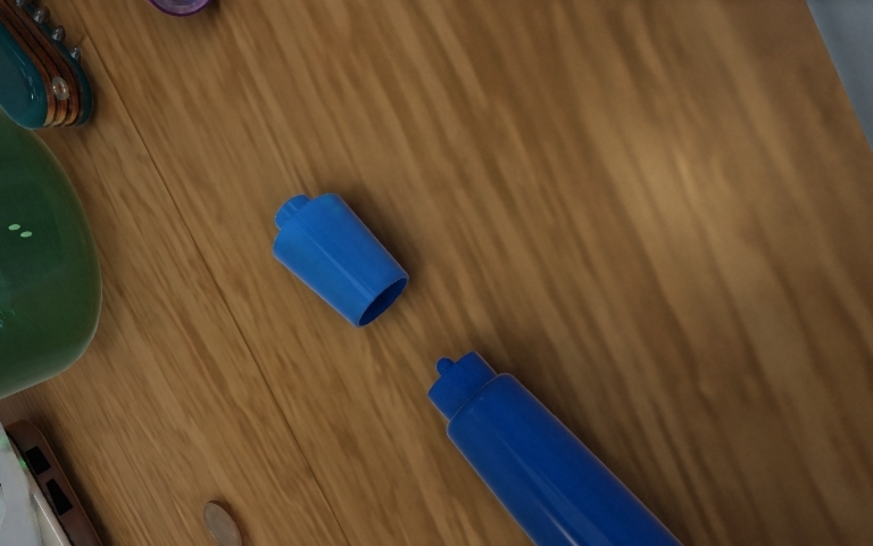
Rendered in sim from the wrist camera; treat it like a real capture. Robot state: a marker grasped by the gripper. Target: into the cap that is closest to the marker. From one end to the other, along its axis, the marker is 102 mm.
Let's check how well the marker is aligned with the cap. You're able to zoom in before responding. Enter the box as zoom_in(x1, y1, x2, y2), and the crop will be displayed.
zoom_in(310, 186, 670, 546)
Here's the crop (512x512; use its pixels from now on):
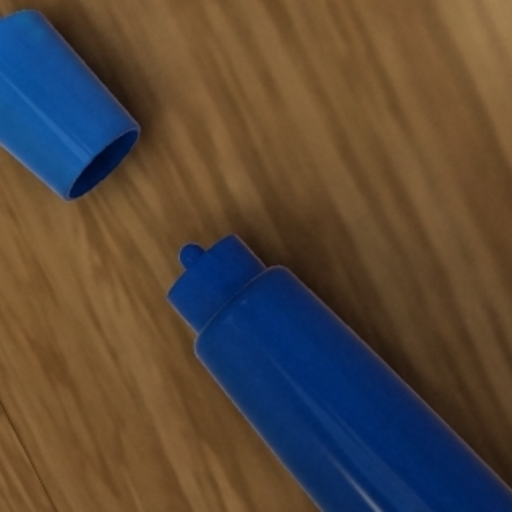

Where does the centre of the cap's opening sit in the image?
(104, 164)

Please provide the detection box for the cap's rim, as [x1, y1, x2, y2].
[69, 129, 137, 198]

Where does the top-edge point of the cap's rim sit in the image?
(137, 130)

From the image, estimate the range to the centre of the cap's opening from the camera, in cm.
10.7 cm

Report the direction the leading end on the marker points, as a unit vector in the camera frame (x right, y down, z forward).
[-0.66, -0.67, 0.33]

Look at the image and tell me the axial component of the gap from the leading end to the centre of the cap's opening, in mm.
15.5

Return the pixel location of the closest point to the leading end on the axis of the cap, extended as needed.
(184, 245)

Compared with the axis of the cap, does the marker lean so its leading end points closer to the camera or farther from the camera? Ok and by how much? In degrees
8° farther
